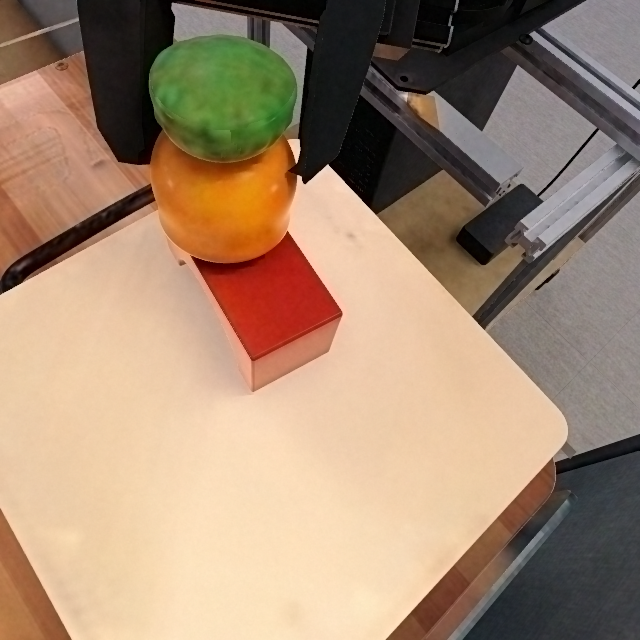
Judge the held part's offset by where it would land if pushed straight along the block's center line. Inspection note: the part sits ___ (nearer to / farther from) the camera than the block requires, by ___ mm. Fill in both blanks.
Farther from, 10.8 mm
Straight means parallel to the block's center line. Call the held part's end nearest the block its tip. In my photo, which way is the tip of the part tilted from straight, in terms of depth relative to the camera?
Toward the camera
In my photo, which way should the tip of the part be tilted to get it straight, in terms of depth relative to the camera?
Away from the camera
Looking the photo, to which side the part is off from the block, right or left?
Left
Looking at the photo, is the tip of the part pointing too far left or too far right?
It's pointing too far left.
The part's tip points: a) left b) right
a
